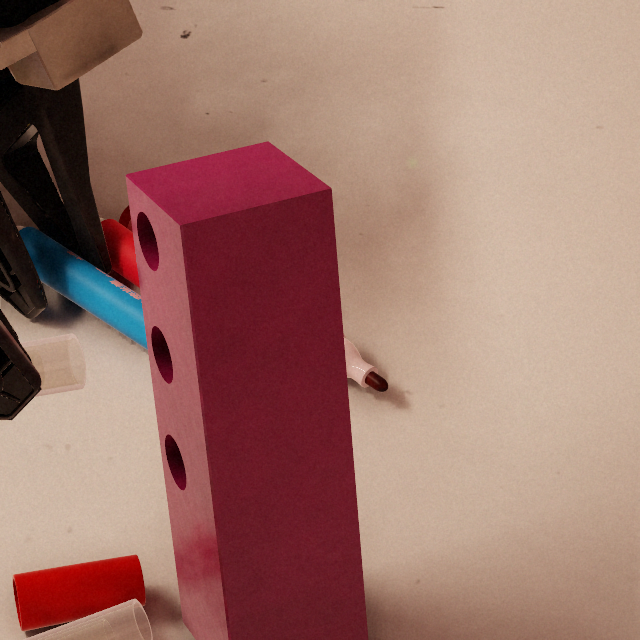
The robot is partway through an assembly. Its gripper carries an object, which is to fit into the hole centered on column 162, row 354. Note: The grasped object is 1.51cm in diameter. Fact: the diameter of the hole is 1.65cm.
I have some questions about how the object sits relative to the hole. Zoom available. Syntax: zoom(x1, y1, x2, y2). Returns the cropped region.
zoom(0, 210, 260, 470)
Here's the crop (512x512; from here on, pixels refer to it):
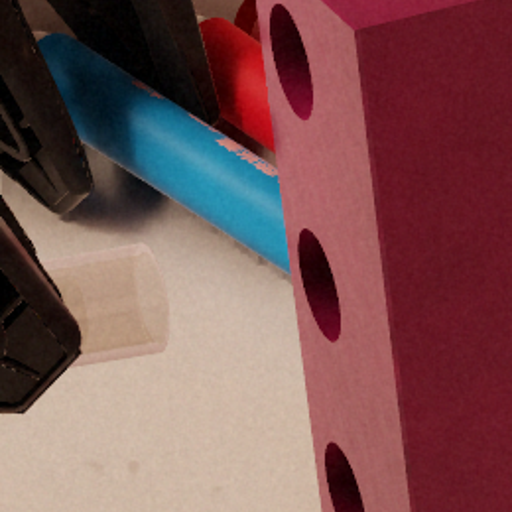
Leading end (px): x=151, y=297
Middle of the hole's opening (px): x=319, y=285
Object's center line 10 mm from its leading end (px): x=81, y=310
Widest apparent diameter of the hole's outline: 117 px
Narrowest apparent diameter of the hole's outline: 31 px
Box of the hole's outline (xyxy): [298, 228, 340, 341]
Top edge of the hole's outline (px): x=304, y=228
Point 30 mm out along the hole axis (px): x=116, y=339
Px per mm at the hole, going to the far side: 1.9
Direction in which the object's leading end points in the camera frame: [0.90, -0.16, 0.40]
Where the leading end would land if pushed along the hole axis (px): x=332, y=250
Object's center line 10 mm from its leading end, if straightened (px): x=81, y=316
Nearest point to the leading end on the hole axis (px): x=141, y=332
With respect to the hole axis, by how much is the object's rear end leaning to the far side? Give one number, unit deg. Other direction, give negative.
-3
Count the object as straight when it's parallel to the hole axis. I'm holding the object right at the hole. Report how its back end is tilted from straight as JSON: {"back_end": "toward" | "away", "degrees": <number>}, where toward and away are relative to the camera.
{"back_end": "toward", "degrees": 3}
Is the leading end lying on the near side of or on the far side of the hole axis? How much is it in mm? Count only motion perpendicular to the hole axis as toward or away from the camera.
Near side, 11.4 mm
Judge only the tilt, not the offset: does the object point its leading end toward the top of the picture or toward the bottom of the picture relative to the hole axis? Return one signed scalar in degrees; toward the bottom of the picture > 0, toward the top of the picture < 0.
4
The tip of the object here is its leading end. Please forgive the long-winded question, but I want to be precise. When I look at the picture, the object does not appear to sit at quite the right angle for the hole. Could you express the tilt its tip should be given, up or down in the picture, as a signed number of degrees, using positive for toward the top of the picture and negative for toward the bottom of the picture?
+4°
